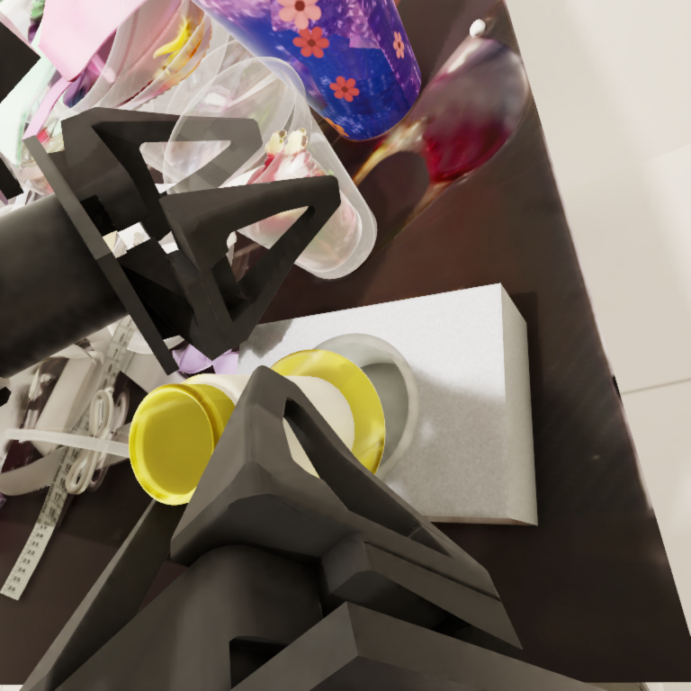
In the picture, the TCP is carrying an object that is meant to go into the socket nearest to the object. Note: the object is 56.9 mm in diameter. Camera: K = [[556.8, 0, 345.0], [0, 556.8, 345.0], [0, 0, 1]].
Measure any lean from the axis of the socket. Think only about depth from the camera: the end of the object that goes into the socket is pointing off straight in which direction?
Away from the camera

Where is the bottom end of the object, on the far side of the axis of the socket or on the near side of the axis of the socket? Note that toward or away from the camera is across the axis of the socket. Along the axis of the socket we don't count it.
near side

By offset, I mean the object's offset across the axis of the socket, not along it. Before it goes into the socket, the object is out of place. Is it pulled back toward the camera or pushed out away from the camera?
Pulled back

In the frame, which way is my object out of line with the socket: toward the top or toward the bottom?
bottom

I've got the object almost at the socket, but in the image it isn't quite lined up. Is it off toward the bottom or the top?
bottom

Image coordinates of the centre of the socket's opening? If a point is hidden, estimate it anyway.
(342, 410)

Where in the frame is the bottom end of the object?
(312, 428)

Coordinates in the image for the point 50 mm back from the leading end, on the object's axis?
(219, 438)

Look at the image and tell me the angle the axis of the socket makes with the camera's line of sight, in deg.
33°

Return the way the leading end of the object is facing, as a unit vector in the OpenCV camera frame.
[0.47, 0.08, 0.88]

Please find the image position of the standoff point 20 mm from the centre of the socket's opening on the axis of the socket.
(316, 398)

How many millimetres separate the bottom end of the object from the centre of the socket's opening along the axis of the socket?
27.0 mm

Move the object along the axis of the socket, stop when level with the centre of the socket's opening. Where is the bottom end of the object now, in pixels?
(349, 442)

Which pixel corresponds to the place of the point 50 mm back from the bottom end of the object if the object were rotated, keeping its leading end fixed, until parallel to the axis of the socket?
(218, 394)

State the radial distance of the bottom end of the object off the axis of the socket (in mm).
13.7 mm
